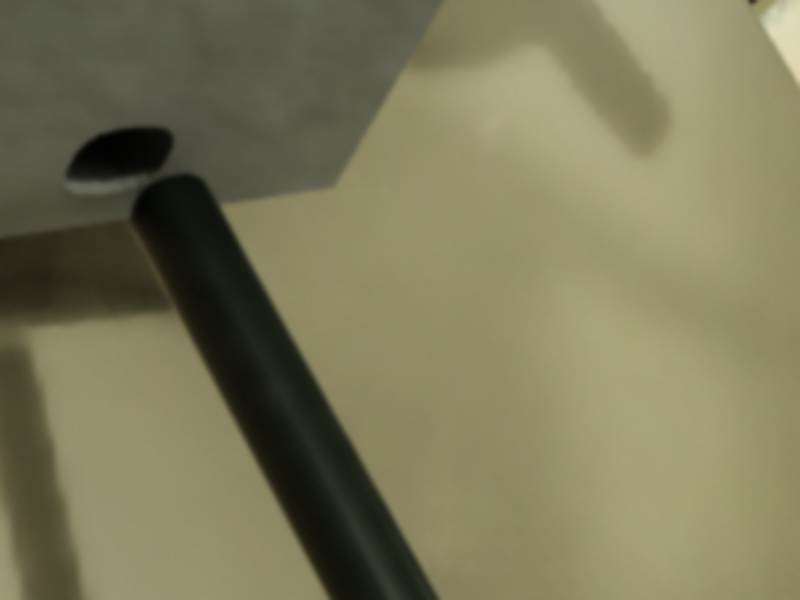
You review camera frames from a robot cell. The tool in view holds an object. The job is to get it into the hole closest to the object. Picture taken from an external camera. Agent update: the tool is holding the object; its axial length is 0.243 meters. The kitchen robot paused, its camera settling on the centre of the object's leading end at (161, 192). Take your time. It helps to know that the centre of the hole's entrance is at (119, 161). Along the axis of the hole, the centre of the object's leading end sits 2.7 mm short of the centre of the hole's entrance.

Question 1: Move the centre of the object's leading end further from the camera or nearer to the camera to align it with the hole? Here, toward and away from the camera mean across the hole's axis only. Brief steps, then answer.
Leading end at (161, 192), hole at (119, 161)
Gap along the axis ≈ 2.7 mm
Pushed straight in, it lands at (152, 170)
Its miss has a component of 20.8 px further from the camera
Scale that way ≈ 5.36 px/mm
Offset = 20.8 / 5.36 = 3.9 mm
=> nearer
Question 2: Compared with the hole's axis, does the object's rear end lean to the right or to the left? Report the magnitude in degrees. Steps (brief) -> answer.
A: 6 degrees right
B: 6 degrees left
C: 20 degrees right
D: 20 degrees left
Leading end at (161, 192)
30 mm back along its center line: (308, 460)
If it were straight, that would be at (276, 472)
The difference has a component of 34.0 px to the right
At about 11.56 px/mm, that's 34.0 / 11.56 = 2.9 mm
Its rear end leans asin(2.9 / 30) = 6° that way, so its leading end points to the left
=> A
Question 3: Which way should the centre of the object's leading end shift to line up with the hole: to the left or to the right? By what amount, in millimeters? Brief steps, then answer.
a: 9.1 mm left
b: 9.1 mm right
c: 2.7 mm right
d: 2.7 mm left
Leading end at (161, 192), hole at (119, 161)
Gap along the axis ≈ 2.7 mm
Pushed straight in, it lands at (152, 170)
Its miss has a component of 27.9 px to the right
Scale that way ≈ 10.51 px/mm
Offset = 27.9 / 10.51 = 2.7 mm
=> d
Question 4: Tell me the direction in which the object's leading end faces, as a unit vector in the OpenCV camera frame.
[-0.40, -0.80, 0.45]
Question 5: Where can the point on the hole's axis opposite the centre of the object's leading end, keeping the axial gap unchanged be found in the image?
(128, 184)
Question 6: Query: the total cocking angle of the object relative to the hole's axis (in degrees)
6
